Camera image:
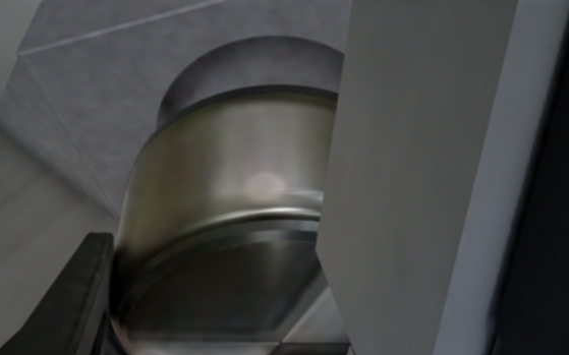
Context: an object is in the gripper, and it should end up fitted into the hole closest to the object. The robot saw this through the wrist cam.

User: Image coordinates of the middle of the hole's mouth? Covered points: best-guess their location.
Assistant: [273, 139]
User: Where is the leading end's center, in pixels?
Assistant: [276, 205]
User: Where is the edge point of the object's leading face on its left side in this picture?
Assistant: [130, 210]
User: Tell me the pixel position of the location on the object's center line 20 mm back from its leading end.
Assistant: [278, 271]
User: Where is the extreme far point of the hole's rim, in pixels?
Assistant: [276, 222]
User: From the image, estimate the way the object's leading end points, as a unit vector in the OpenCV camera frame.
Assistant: [-0.02, -0.71, 0.70]
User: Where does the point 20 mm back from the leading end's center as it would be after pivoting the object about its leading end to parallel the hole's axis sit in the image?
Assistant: [279, 268]
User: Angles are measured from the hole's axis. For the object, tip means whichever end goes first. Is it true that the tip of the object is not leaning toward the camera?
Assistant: No
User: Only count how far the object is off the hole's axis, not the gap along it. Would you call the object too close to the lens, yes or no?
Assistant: Yes
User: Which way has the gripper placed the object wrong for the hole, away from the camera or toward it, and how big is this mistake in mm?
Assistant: Toward the camera, 16.5 mm.
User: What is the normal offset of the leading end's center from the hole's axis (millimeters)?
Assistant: 16.5 mm
